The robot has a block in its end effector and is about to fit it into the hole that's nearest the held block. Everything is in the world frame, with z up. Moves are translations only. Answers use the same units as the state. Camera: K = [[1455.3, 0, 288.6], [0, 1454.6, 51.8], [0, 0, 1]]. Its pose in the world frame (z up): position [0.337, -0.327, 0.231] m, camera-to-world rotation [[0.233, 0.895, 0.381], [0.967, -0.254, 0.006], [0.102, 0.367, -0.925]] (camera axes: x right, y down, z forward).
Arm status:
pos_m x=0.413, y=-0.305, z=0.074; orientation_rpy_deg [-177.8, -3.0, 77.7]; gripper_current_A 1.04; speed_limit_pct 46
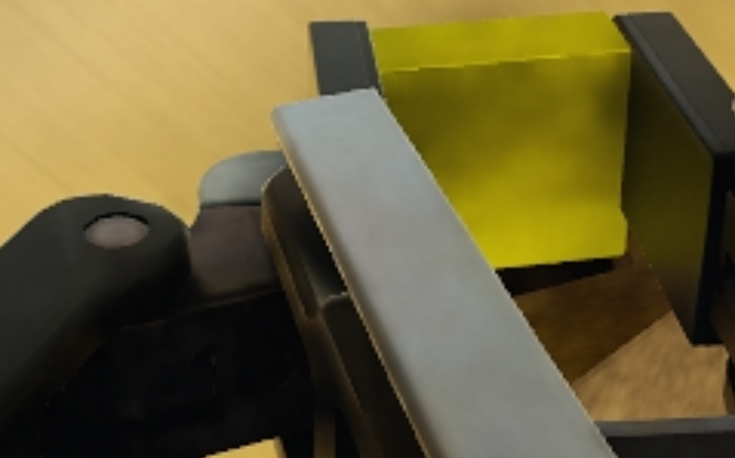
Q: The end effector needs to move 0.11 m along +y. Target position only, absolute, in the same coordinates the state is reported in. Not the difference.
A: x=0.413, y=-0.195, z=0.074
